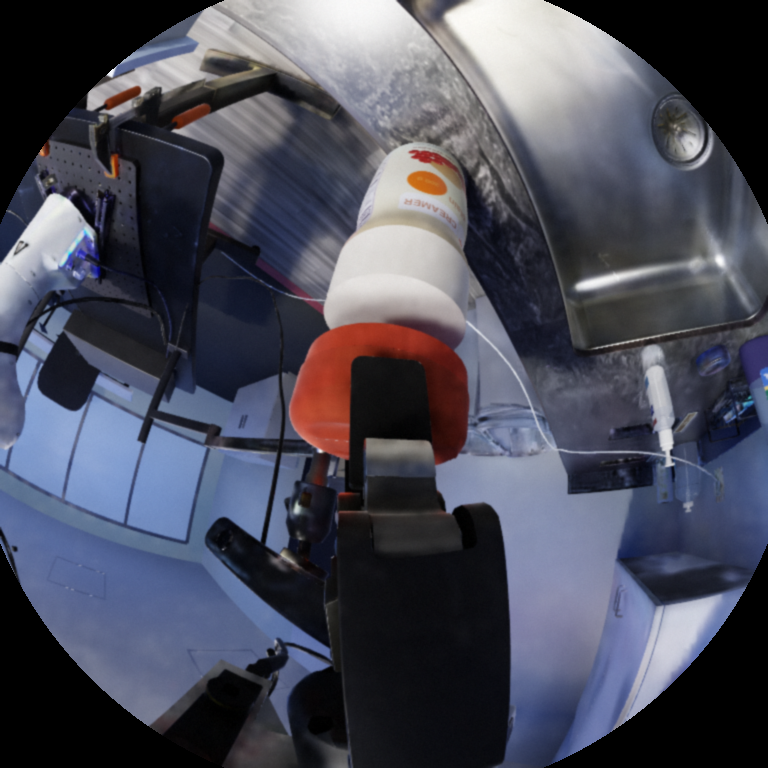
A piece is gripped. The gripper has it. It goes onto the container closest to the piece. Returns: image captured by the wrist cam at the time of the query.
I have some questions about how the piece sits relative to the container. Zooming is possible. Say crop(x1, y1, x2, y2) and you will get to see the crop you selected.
crop(250, 170, 530, 450)
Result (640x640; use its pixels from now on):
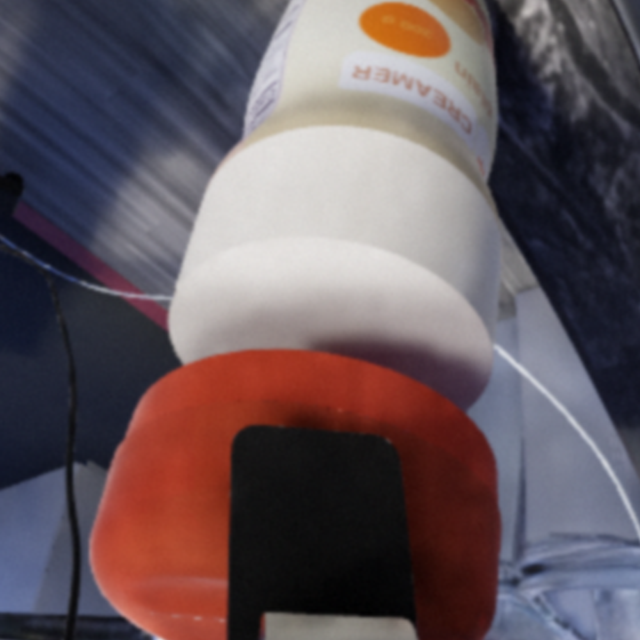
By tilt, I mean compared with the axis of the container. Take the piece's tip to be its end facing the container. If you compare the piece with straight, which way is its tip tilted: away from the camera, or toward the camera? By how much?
Away from the camera, 4 degrees
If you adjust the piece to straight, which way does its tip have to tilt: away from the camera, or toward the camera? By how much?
Toward the camera, 4 degrees
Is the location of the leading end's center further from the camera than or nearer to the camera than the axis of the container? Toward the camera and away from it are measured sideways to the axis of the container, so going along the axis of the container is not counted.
Further
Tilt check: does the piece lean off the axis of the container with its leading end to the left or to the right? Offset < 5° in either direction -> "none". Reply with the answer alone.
none
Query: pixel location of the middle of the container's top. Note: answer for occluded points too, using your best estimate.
(327, 359)
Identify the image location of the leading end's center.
(311, 470)
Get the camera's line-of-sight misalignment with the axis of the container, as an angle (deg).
54
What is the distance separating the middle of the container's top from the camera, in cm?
13.1 cm
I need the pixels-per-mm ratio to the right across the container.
5.0
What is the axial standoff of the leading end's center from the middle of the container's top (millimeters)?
20.5
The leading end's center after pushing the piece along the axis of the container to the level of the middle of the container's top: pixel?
(326, 385)
